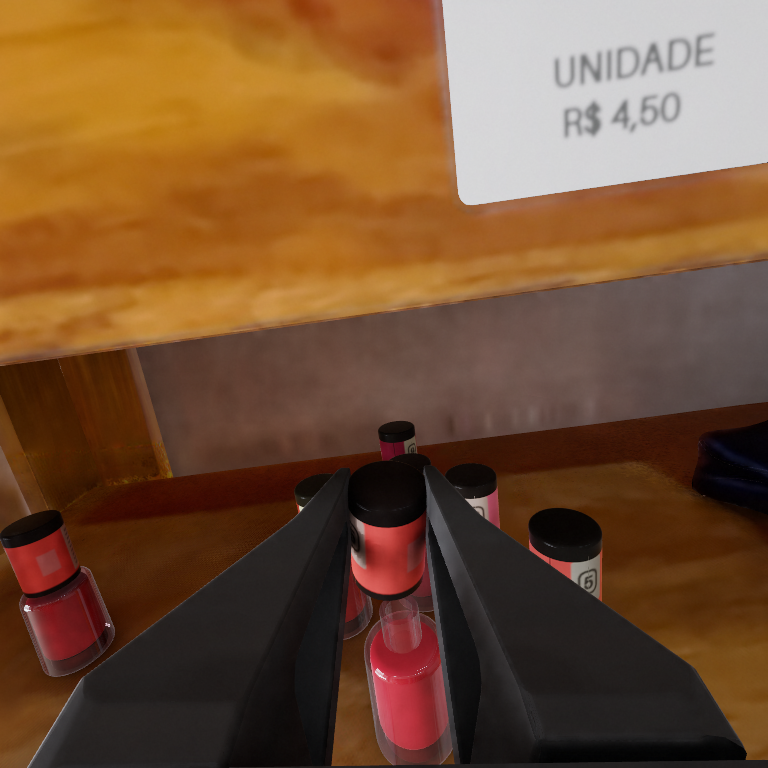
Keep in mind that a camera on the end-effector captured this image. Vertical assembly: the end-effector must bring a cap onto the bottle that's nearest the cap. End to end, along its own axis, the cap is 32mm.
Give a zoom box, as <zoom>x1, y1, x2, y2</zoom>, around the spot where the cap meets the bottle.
<zoom>260, 460, 550, 750</zoom>
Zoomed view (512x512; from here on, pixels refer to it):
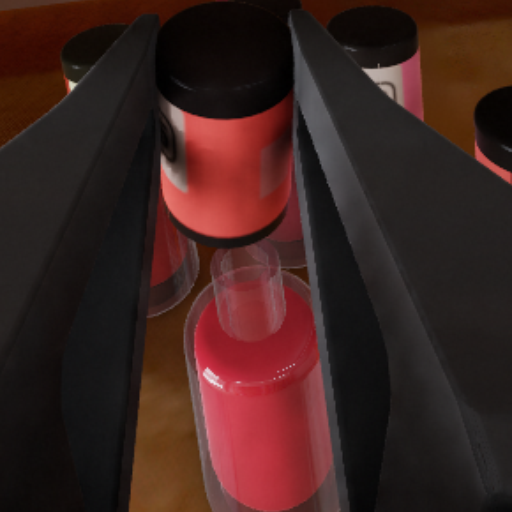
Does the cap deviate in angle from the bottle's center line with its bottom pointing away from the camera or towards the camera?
Away
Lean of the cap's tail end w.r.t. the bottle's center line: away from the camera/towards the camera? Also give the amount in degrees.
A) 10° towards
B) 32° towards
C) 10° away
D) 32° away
A
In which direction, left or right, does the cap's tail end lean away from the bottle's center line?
Right
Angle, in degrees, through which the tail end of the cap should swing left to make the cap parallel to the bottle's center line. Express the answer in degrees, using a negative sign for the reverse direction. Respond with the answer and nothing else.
6
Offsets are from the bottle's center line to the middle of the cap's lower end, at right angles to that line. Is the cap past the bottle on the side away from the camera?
No
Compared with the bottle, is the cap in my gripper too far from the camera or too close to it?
It's too close to the camera.
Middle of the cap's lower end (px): (226, 191)
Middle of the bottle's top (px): (244, 262)
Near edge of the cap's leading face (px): (233, 248)
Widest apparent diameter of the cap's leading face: 127 px
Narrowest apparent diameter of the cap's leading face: 105 px
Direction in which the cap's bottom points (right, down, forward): [0.01, 0.91, 0.41]
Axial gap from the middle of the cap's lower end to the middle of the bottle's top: 21.9 mm
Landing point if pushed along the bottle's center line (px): (242, 296)
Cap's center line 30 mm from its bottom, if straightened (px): (201, 32)
